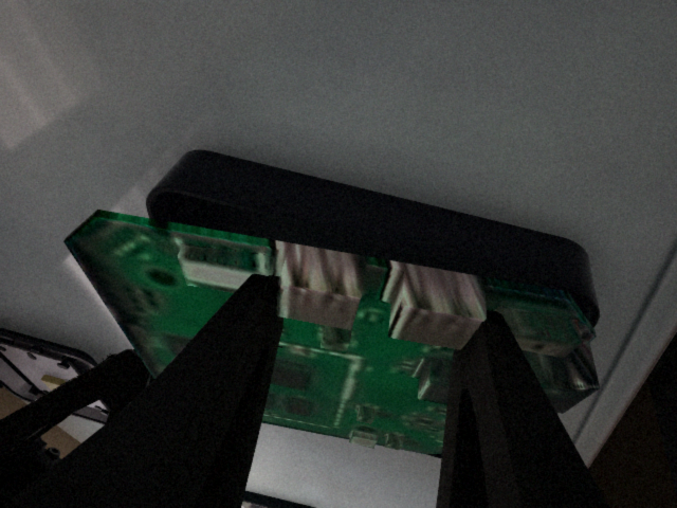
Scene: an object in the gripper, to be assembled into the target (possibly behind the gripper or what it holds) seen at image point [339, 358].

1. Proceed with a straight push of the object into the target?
Not yet. Swing the object's tail end 6° to the left and 4° toward the viewer, pivoting on its leading end. Shift the object 5 mm to the right and 15 mm away from the viewer. Then slide it straight in.
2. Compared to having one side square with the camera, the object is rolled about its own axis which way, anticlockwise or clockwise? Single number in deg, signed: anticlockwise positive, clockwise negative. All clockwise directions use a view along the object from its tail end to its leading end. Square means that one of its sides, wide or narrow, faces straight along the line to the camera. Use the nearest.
3
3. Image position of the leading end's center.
(316, 370)
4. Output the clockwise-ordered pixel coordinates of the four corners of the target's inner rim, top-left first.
(142, 183), (610, 303), (457, 462), (204, 385)
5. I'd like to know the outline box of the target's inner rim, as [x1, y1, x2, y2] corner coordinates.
[142, 183, 610, 462]
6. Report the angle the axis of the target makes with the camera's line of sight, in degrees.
61
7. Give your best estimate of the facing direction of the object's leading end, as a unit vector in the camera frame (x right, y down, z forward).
[0.16, -0.77, 0.62]
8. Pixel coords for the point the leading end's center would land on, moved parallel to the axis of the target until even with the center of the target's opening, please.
(330, 327)
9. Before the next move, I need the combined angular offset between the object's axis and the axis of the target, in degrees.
7
